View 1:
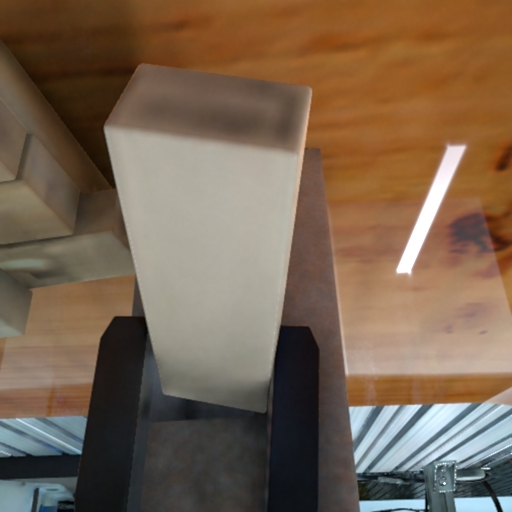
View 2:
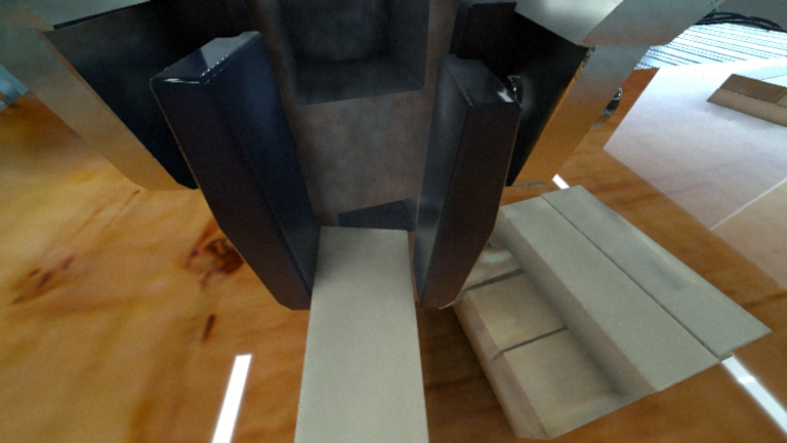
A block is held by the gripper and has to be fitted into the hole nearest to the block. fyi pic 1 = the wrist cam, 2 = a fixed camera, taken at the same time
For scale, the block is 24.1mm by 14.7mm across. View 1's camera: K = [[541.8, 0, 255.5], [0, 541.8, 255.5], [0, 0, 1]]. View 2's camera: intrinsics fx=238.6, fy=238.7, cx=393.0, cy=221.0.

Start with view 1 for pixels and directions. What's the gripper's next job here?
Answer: Swing the block's rear end 12.2° left and 10.1° down in the image, pivoting on its leading end. Twist it 11.0° counterclockwise, as seen from its rear end. Shift the block 6 mm left and 1 mm down in the image. Then slide it straight in.
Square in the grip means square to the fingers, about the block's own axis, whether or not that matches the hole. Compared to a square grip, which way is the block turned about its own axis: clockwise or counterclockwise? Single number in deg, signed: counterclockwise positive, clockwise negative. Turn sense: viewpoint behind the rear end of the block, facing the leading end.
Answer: -10.5
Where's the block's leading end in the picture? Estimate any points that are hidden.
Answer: [220, 375]
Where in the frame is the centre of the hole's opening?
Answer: [202, 385]
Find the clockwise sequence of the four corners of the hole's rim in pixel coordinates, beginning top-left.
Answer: [154, 358], [252, 349], [254, 415], [149, 422]
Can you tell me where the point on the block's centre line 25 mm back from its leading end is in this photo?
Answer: [218, 317]
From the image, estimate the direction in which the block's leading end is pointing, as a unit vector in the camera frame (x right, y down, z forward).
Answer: [-0.04, 0.63, 0.78]
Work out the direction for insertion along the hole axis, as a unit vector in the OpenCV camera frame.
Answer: [0.18, 0.48, 0.86]
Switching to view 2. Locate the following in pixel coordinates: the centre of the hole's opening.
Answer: [377, 223]
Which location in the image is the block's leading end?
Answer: [363, 239]
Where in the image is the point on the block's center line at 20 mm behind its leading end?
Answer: [362, 308]
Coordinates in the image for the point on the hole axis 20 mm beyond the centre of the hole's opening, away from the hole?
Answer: [395, 278]
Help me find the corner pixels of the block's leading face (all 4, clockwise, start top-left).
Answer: [320, 225], [407, 229], [397, 251], [323, 249]
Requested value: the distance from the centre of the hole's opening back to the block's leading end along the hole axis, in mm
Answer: 4
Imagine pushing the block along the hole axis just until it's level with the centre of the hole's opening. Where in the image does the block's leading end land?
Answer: [360, 229]
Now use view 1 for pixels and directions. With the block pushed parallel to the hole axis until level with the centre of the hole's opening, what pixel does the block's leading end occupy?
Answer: [224, 380]
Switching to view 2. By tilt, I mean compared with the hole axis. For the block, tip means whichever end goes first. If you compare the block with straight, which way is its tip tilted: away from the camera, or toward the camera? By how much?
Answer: Toward the camera, 9.0 degrees
